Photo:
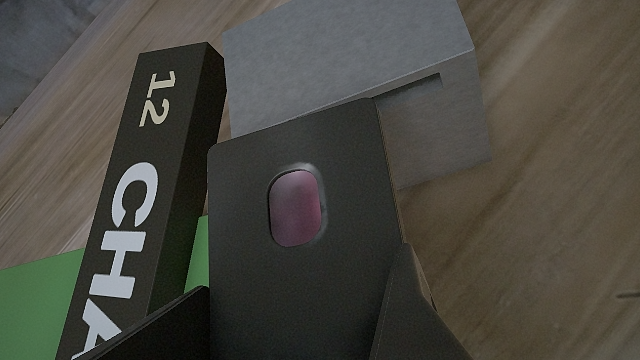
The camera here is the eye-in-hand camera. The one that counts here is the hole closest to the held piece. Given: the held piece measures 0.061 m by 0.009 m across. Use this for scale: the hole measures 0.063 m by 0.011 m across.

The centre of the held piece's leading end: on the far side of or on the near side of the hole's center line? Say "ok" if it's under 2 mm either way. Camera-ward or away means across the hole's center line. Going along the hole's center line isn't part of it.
Near side
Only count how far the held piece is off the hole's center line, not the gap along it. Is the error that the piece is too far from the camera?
No
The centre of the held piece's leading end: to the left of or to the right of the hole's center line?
Left
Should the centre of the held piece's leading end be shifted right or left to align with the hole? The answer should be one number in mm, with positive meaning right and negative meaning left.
25
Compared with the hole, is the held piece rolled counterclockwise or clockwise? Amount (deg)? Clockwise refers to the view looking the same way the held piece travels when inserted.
1.0° clockwise
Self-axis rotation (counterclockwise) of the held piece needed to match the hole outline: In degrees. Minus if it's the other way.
1.0
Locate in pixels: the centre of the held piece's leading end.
(290, 127)
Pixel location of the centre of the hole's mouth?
(359, 110)
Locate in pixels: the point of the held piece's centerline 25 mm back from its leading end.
(297, 195)
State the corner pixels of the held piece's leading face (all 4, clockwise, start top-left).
(208, 145), (370, 94), (378, 108), (222, 155)
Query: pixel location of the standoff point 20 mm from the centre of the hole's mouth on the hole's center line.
(370, 156)
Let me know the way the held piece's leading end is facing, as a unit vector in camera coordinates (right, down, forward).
[-0.11, -0.91, 0.40]
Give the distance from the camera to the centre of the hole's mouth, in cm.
17.4 cm
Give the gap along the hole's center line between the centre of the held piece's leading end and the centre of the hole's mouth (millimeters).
12
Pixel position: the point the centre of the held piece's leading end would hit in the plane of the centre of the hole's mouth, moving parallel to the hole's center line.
(286, 99)
